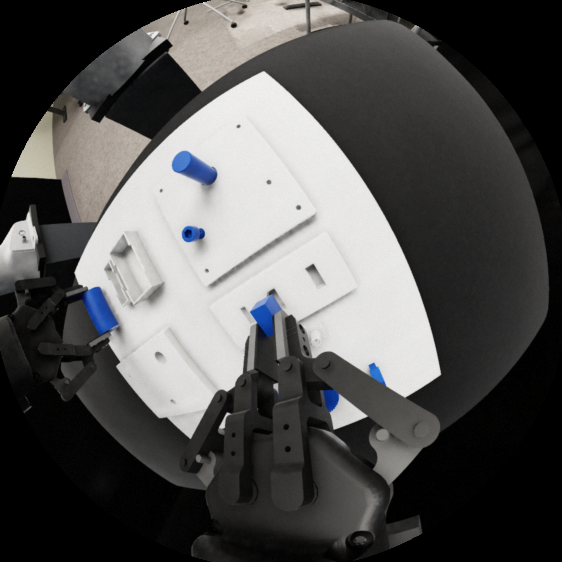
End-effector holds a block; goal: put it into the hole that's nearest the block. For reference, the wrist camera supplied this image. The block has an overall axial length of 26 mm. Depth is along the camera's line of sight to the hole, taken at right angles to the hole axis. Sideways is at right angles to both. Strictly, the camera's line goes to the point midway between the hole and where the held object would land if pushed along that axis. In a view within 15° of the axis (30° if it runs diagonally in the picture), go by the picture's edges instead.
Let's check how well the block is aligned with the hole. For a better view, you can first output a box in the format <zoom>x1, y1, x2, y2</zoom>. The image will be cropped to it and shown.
<zoom>240, 240, 340, 340</zoom>
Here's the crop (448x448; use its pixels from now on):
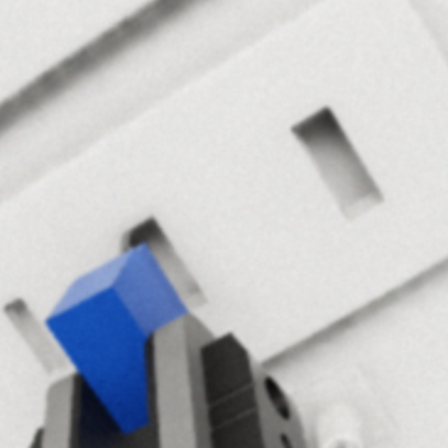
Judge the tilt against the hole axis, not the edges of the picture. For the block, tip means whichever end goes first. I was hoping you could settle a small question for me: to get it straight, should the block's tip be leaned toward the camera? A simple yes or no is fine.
No
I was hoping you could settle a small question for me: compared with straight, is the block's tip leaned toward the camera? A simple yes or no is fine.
Yes
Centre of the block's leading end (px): [151, 293]
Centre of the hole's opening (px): [158, 273]
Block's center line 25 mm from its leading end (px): [119, 360]
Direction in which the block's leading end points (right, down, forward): [0.15, -0.27, 0.95]
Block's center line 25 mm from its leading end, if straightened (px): [125, 351]
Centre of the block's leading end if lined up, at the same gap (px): [150, 289]
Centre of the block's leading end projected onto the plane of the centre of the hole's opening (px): [158, 277]
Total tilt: 4 deg
